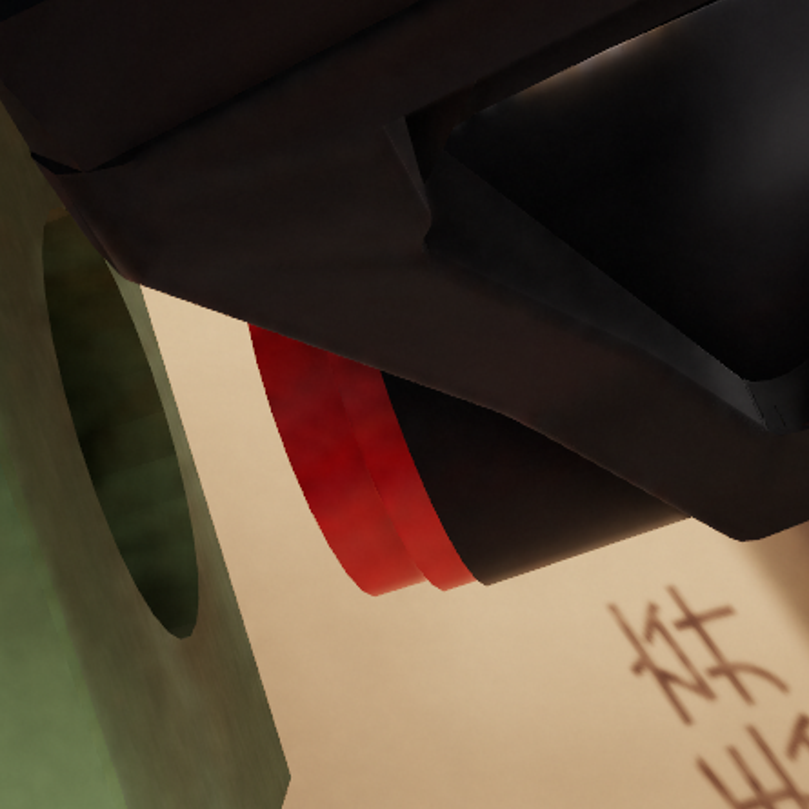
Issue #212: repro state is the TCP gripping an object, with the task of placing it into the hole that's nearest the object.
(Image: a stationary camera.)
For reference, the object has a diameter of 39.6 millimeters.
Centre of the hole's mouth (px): (126, 426)
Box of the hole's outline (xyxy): [43, 206, 198, 638]
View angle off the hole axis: 78°
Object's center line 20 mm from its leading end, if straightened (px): (533, 350)
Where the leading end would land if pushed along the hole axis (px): (150, 469)
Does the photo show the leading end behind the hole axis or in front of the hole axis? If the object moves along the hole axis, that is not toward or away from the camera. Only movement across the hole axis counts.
Behind
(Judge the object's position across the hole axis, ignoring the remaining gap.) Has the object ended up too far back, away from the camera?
Yes
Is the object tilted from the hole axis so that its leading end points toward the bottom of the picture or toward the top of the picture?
Down
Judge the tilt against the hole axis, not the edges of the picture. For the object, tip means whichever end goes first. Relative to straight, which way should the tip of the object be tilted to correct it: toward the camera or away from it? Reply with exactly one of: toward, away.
toward
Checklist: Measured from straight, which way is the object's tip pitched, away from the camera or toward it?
The tip is pitched 6° away from the camera.
